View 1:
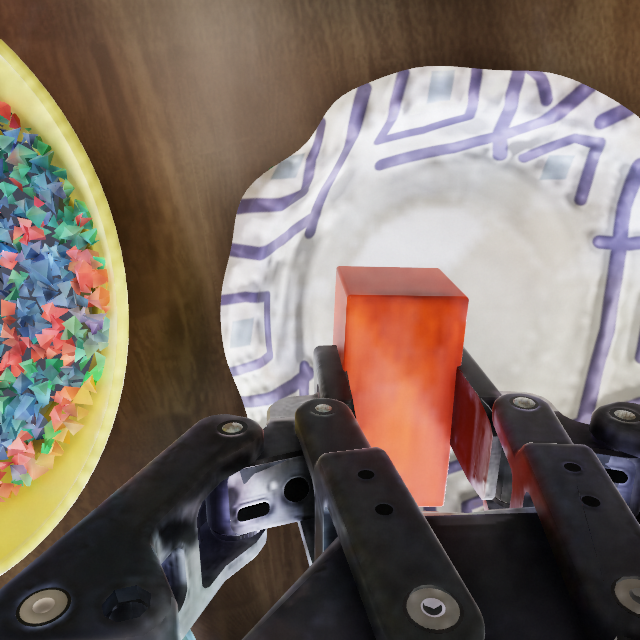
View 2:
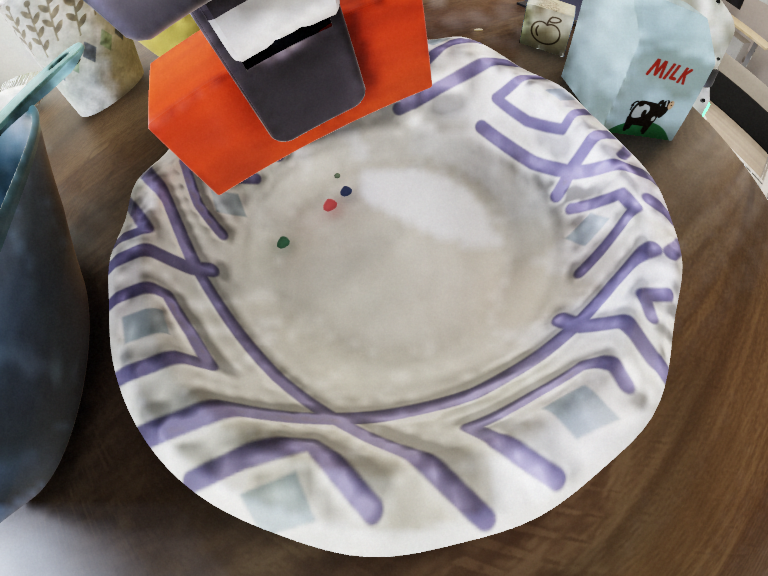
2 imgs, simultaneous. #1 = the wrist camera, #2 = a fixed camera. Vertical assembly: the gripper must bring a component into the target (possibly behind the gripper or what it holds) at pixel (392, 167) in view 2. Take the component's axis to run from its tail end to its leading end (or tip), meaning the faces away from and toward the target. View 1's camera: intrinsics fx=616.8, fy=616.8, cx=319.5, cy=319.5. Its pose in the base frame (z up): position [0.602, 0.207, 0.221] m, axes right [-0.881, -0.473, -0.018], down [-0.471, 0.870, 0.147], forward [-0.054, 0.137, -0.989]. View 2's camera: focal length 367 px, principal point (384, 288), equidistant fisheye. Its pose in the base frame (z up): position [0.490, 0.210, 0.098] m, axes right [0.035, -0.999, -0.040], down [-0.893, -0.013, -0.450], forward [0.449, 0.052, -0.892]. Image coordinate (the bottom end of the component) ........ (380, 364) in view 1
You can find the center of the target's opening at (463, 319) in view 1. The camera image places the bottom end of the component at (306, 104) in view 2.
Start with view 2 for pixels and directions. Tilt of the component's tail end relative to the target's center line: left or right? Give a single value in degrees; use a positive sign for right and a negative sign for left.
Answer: -9
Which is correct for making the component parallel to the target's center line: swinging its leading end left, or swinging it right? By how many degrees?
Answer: Left, 9 degrees
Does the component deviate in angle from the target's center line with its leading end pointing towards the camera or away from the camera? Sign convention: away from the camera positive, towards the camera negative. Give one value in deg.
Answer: 8
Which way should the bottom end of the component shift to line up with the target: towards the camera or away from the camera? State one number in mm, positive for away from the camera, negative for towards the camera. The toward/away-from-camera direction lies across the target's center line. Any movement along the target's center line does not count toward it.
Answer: -21
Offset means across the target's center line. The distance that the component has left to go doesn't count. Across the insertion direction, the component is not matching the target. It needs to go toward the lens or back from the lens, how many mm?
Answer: Toward the lens, 21 mm.
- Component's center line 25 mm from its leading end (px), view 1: (397, 403)
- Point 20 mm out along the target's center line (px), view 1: (478, 330)
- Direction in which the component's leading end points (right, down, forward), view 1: [-0.07, -0.33, 0.94]
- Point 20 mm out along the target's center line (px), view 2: (390, 98)
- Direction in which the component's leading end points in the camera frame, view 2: [0.17, 0.29, 0.94]
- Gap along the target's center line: 8 mm
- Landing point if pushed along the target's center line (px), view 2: (312, 128)
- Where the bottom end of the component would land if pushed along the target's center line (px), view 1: (378, 358)
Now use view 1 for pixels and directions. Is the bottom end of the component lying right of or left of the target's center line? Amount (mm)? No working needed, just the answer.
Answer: Left, 25 mm
